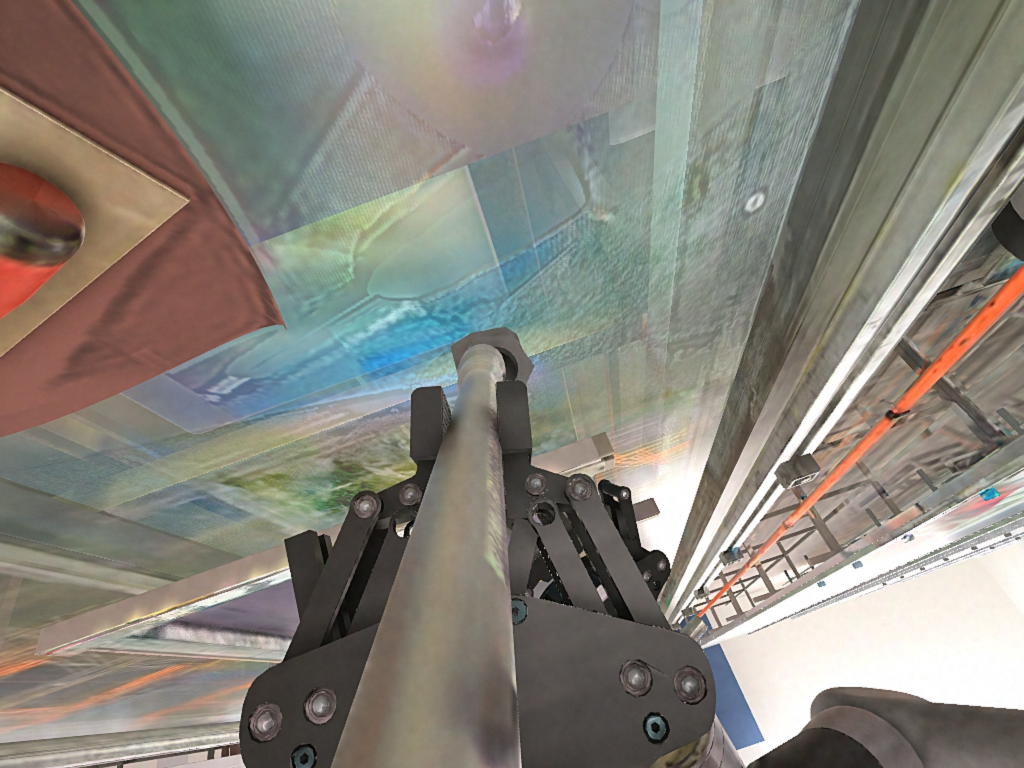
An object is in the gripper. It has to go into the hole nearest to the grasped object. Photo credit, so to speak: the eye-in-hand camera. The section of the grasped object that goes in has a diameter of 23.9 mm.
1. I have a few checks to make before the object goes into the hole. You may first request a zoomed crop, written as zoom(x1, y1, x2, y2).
zoom(380, 280, 560, 460)
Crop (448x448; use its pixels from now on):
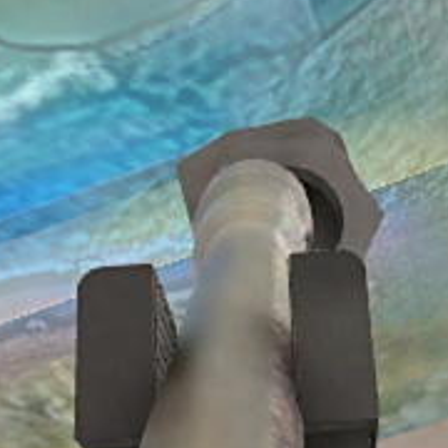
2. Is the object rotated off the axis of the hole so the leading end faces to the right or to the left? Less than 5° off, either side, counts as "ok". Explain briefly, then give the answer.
Leading end at (255, 212)
50 mm back along its center line: (250, 253)
If it were straight, that would be at (257, 166)
The difference has a component of 6.4 px to the left
At about 5.57 px/mm, that's 6.4 / 5.57 = 1.1 mm
Its back end leans asin(1.1 / 50) = 1° that way, so its leading end points to the right
=> ok
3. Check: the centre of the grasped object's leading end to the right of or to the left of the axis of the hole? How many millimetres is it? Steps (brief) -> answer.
Leading end at (255, 212), hole at (288, 220)
Gap along the axis ≈ 5.5 mm
Pushed straight in, it lands at (255, 216)
Its miss has a component of 33.4 px to the left
Scale that way ≈ 4.42 px/mm
Offset = 33.4 / 4.42 = 7.6 mm
=> left, 7.6 mm
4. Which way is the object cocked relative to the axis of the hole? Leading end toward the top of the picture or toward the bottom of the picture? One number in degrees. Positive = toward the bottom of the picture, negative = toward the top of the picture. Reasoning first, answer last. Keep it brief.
Leading end at (255, 212)
50 mm back along its center line: (250, 253)
If it were straight, that would be at (257, 166)
The difference has a component of 85.4 px toward the bottom of the picture
At about 5.48 px/mm, that's 85.4 / 5.48 = 15.6 mm
Its back end leans asin(15.6 / 50) = 18° that way, so its leading end points toward the top of the picture
=> -18
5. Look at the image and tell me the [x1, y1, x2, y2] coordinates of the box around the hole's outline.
[232, 165, 343, 276]
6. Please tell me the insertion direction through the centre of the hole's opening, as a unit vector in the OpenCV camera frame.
[-0.07, 0.13, 0.99]
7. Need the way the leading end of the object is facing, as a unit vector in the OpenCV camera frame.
[-0.04, -0.19, 0.98]
